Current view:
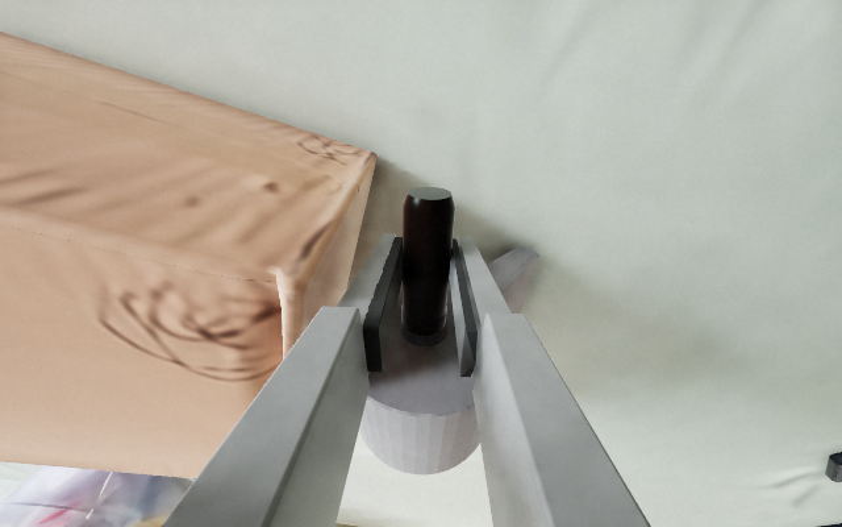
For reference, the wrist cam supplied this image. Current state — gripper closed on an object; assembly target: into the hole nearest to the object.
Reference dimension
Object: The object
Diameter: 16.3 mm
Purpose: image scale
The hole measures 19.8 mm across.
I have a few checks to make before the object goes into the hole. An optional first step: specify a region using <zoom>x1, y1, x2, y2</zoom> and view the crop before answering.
<zoom>300, 160, 560, 420</zoom>
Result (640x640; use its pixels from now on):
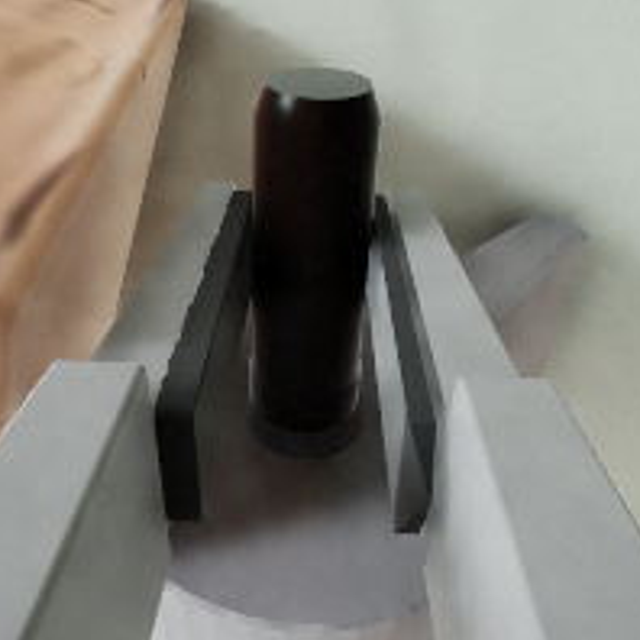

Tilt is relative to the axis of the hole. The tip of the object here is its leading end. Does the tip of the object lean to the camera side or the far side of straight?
It leans to the camera side, by 2°.

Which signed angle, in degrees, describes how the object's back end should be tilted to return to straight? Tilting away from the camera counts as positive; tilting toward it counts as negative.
-2°

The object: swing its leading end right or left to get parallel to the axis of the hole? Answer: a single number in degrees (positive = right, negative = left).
0

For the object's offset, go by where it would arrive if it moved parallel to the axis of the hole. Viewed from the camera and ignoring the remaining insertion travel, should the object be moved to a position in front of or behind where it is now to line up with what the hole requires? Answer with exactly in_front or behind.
behind

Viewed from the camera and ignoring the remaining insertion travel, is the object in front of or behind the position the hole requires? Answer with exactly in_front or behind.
in_front
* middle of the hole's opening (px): (306, 408)
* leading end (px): (304, 390)
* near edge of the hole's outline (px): (304, 460)
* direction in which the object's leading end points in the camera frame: [-0.03, 0.84, 0.53]
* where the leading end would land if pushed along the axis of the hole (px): (302, 424)
